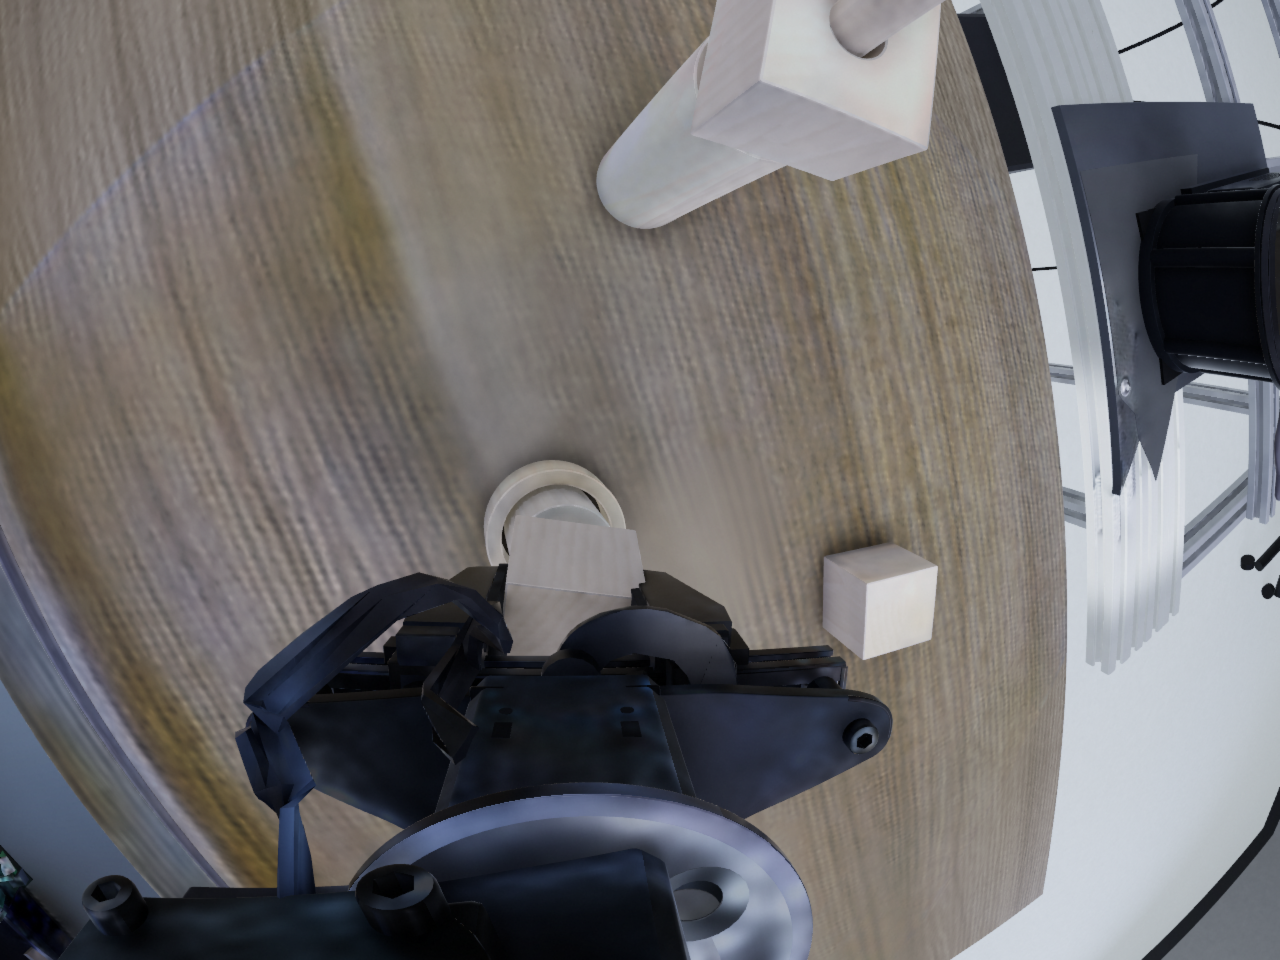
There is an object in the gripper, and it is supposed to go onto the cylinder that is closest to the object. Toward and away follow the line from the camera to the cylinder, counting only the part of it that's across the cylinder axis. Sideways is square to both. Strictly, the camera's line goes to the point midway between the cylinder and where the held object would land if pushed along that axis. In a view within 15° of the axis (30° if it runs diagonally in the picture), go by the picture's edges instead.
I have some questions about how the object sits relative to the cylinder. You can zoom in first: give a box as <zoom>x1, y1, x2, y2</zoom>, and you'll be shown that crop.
<zoom>460, 440, 660, 640</zoom>
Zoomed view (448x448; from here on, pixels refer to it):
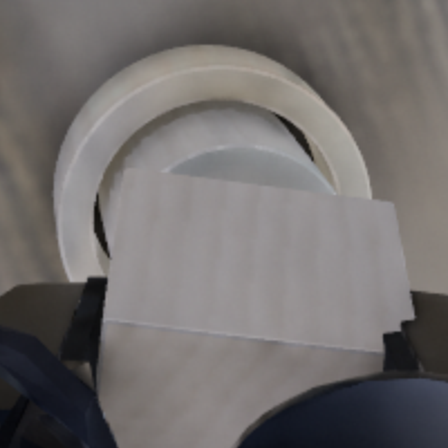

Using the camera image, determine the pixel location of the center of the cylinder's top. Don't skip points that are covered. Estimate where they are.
(236,262)

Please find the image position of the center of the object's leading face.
(241,297)

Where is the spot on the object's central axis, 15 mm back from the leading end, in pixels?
(241,376)

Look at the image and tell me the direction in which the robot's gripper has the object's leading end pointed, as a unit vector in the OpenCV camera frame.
[-0.10, -0.42, 0.90]

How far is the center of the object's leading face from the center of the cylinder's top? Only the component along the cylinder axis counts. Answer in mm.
12.9 mm

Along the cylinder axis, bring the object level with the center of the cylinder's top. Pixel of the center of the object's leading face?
(224,260)

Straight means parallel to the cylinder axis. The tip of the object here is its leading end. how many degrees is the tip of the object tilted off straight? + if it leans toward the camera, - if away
+8°

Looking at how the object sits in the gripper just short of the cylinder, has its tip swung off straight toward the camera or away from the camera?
Its tip has swung 8° toward the camera.

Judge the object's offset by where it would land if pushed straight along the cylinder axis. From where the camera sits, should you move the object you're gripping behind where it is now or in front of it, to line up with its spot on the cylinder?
Behind

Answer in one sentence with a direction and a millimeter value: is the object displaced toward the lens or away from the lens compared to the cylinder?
It is displaced 0.8 mm toward the lens.

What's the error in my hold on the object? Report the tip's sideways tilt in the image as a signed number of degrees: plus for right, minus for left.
13°

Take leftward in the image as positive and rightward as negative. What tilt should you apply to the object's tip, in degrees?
13°

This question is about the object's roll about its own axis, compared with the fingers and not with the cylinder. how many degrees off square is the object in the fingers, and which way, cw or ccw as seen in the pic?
9° cw

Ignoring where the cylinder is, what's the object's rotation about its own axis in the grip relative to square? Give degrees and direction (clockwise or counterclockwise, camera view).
9° clockwise

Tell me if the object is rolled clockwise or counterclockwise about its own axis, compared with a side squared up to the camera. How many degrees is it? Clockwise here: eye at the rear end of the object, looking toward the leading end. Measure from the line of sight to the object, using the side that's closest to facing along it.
8° clockwise
